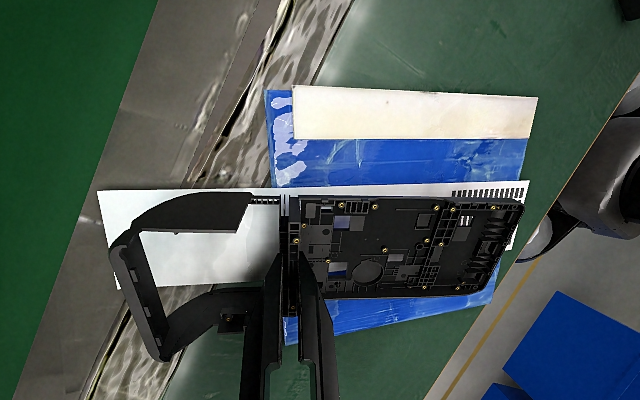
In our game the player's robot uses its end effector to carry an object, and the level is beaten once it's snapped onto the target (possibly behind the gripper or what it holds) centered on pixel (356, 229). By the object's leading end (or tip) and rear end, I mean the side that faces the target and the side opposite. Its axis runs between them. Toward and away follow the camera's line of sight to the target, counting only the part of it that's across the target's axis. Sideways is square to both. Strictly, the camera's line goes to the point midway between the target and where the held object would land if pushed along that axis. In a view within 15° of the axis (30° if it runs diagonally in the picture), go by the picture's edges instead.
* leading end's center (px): (359, 244)
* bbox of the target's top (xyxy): [94, 180, 530, 296]
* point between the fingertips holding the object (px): (293, 249)
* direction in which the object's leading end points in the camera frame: [-0.11, -0.45, 0.89]
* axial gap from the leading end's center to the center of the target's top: 19 mm
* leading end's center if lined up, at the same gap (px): (368, 240)
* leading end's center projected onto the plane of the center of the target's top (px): (348, 233)
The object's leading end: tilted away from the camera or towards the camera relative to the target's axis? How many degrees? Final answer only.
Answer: 4° towards
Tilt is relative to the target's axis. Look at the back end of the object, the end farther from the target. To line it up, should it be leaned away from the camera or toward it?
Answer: Toward it
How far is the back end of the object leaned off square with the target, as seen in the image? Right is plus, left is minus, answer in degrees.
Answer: -13°
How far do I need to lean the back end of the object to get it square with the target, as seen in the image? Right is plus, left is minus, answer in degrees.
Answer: 13°
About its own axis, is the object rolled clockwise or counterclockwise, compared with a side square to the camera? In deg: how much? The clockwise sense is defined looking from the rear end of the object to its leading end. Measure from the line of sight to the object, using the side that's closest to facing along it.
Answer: 26° clockwise
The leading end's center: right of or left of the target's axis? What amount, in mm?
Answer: 6 mm left
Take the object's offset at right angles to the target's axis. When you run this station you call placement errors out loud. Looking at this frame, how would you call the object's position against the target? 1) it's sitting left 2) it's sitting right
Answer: 1
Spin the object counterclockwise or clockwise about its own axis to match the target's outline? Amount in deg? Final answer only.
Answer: 0°
